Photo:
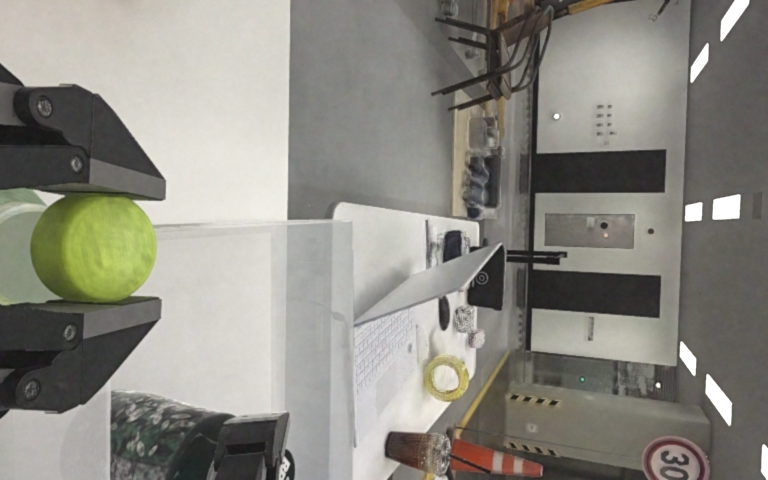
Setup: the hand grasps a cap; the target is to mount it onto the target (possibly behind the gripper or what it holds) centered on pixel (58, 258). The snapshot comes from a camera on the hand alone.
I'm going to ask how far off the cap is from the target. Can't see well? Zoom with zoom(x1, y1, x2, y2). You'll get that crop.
zoom(0, 160, 200, 360)
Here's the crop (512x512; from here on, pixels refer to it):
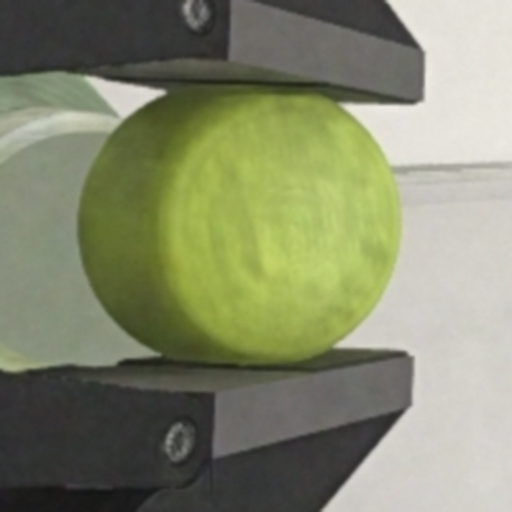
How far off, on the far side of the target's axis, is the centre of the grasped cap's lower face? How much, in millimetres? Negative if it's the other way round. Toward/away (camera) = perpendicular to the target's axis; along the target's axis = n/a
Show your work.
Leading end at (222, 223), target at (150, 253)
Gap along the axis ≈ 4.0 mm
Pushed straight on, it lands at (196, 222)
Its miss has a component of 43.1 px to the far side
Scale that way ≈ 8.65 px/mm
Offset = 43.1 / 8.65 = 5.0 mm
Answer: 5.0
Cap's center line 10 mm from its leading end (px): (284, 224)
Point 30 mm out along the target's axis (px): (360, 266)
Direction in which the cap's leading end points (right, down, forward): [-0.91, 0.00, 0.41]
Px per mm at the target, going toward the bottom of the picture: 9.3
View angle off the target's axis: 36 degrees
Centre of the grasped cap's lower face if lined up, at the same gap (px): (176, 254)
